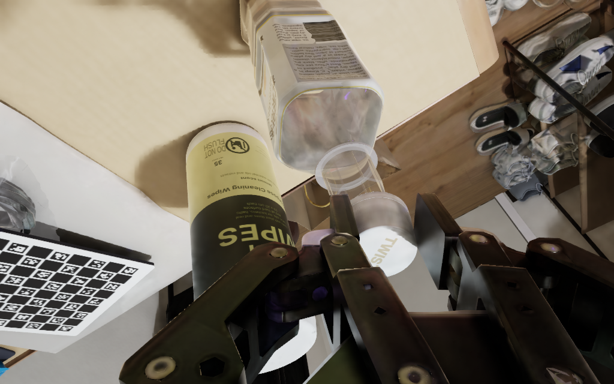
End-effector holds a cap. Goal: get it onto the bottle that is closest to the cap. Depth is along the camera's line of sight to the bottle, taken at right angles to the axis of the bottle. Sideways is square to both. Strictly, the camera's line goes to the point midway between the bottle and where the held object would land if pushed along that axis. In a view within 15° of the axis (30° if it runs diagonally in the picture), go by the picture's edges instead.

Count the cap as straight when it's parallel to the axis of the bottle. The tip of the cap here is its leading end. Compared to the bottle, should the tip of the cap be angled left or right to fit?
Left.

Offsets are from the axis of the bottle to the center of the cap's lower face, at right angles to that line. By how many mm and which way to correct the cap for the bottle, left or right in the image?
1.5 mm left

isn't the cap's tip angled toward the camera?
no

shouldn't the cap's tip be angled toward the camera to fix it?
yes
